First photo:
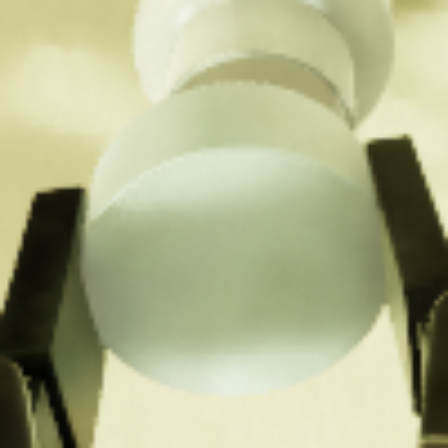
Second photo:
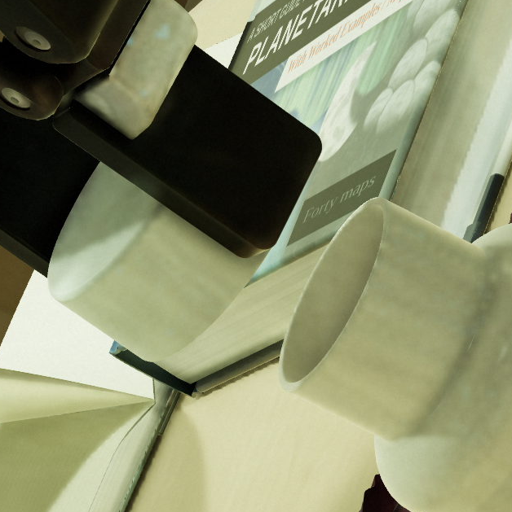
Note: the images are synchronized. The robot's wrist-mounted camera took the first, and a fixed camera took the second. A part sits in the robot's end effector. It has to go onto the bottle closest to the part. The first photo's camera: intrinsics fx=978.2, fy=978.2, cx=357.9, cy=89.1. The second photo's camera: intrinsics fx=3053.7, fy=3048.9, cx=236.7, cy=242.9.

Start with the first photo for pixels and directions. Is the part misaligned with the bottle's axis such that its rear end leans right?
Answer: yes

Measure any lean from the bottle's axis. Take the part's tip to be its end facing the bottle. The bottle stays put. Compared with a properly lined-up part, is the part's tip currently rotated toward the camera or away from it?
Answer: The tip is rotated 7° away from the camera.

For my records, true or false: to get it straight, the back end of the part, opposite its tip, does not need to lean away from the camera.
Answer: False

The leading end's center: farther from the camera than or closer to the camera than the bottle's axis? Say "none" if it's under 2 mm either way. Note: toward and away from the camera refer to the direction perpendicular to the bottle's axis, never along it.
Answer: none
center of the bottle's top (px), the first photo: (256,135)
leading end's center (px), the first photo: (236,207)
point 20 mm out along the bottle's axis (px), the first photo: (249,212)
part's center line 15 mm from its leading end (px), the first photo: (239,267)
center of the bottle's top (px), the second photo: (331,292)
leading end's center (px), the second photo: (223,243)
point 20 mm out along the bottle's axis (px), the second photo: (221,236)
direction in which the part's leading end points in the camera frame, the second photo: [0.78, 0.54, 0.30]
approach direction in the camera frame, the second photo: [0.87, 0.44, 0.23]
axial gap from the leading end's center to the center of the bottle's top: 18.7 mm
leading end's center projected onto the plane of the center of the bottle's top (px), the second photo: (326,295)
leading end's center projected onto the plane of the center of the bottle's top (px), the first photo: (244,135)
